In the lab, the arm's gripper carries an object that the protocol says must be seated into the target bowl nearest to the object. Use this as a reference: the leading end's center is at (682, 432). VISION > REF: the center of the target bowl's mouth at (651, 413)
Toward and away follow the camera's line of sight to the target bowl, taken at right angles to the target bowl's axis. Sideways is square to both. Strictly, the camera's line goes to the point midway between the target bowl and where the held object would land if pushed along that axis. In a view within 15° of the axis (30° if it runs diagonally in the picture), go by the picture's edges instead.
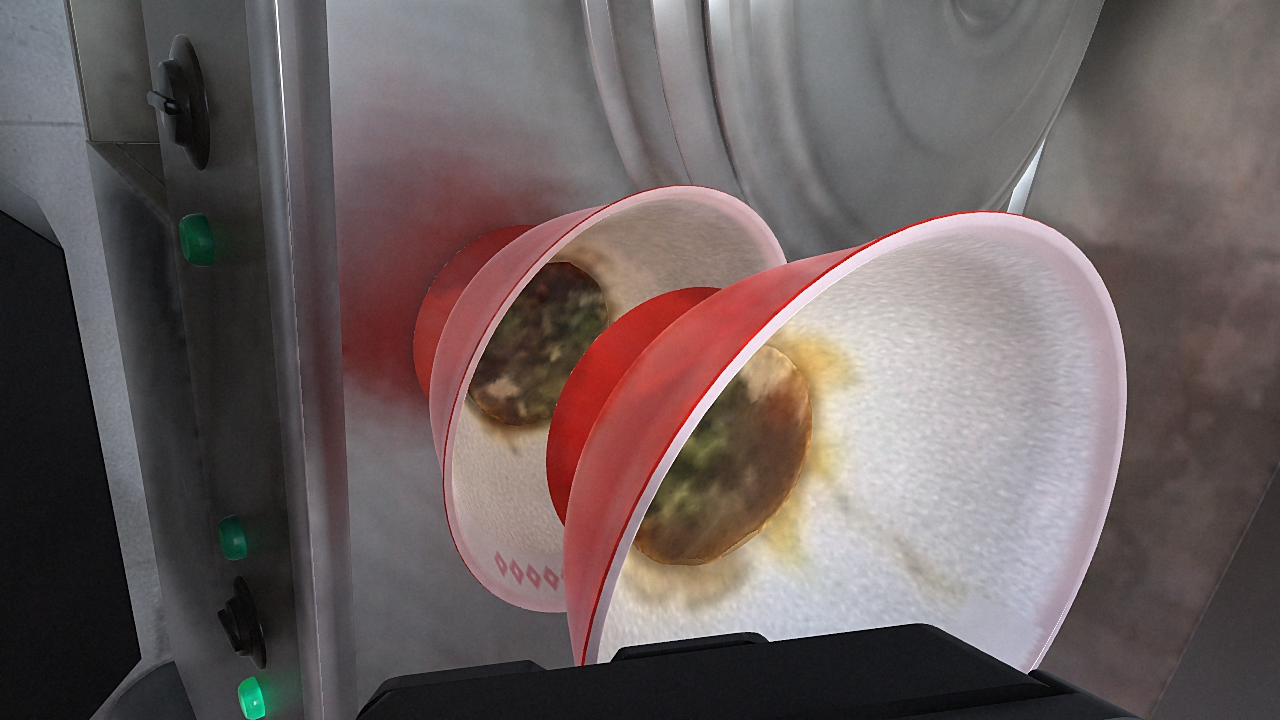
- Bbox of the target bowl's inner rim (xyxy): [454, 194, 791, 605]
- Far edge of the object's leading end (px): (767, 484)
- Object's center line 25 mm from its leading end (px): (725, 460)
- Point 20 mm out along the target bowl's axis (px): (686, 434)
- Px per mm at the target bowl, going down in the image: 2.5
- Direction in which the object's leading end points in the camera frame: [-0.51, -0.29, 0.81]
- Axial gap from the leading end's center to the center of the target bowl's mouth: 29.7 mm
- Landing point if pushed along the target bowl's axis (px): (627, 399)
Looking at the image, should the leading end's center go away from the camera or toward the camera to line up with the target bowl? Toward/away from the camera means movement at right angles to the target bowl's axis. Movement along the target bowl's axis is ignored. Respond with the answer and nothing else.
Away
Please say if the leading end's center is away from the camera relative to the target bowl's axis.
No
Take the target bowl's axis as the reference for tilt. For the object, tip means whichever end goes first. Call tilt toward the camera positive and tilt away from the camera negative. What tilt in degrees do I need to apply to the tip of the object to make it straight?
+12°
